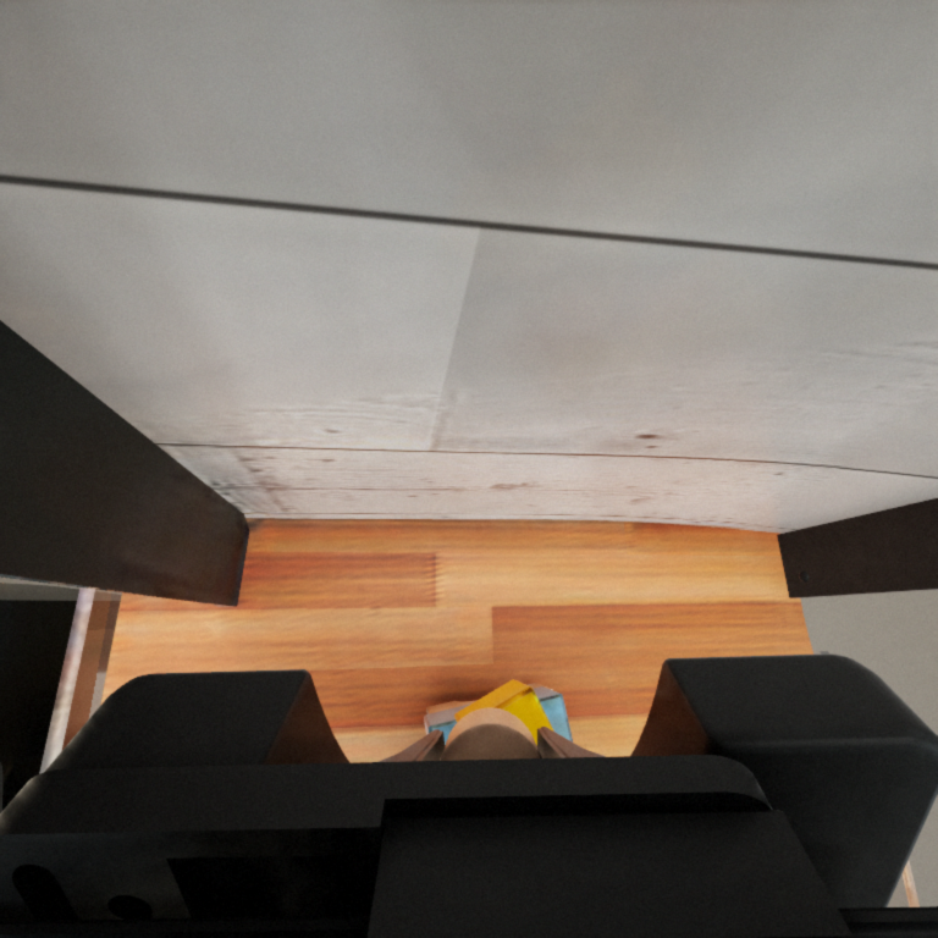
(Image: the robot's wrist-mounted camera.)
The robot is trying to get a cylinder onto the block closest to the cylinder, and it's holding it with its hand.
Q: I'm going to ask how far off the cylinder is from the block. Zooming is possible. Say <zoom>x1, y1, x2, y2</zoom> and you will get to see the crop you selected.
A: <zoom>350, 620, 650, 920</zoom>
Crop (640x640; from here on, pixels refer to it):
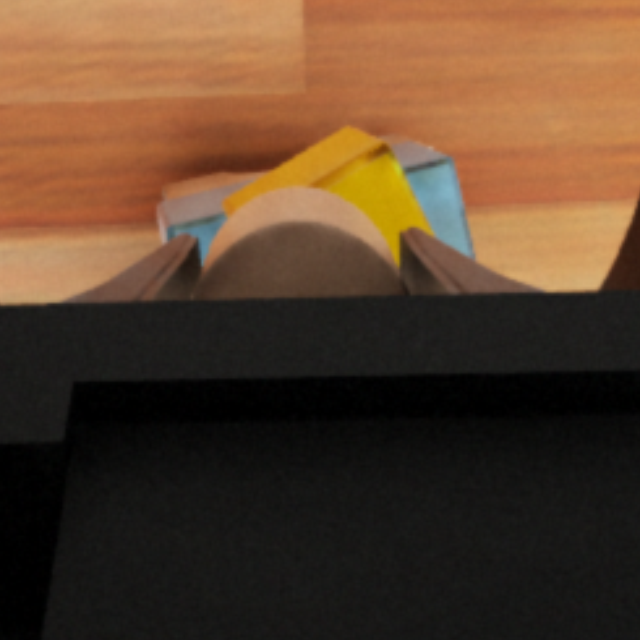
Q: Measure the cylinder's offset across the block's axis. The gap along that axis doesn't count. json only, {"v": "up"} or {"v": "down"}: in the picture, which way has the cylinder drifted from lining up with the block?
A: {"v": "up"}
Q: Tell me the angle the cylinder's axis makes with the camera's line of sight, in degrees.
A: 12°
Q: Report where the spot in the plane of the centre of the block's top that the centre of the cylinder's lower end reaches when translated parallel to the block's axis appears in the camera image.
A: (266, 252)
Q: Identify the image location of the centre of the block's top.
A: (355, 265)
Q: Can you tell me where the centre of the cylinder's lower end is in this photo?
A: (300, 296)
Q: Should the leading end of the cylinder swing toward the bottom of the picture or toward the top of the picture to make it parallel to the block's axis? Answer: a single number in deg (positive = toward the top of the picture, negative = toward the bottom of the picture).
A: 1
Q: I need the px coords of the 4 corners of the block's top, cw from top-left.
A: (240, 229), (388, 139), (469, 301), (320, 401)
